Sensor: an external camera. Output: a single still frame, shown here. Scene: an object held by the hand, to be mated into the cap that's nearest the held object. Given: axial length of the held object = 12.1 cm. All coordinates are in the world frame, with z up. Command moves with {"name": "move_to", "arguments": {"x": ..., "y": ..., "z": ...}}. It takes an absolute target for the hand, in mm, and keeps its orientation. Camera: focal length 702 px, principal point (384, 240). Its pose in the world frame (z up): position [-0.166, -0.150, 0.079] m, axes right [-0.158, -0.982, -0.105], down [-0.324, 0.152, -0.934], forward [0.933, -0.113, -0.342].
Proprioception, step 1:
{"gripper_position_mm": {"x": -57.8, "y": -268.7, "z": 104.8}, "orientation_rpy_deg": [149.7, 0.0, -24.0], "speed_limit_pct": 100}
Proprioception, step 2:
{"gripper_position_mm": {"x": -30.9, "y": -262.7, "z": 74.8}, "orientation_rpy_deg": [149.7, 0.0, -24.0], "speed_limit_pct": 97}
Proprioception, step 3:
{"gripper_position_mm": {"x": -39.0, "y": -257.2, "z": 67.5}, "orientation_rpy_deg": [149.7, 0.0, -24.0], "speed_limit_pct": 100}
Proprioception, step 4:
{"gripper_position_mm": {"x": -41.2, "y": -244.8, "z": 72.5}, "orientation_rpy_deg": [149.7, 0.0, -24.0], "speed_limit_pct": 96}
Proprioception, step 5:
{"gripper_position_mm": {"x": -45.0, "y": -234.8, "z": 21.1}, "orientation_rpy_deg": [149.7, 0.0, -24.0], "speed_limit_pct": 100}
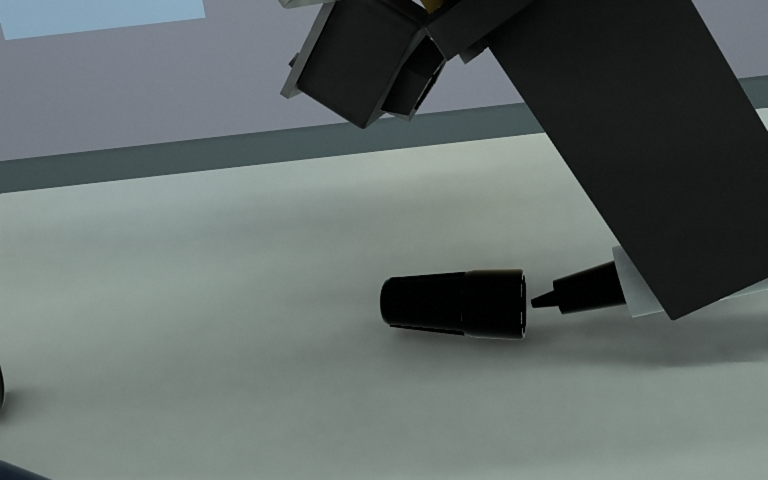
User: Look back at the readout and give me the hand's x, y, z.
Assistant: {"x": -45.0, "y": -234.8, "z": 21.1}

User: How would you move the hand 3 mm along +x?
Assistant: {"name": "move_to", "arguments": {"x": -42.0, "y": -234.8, "z": 21.1}}
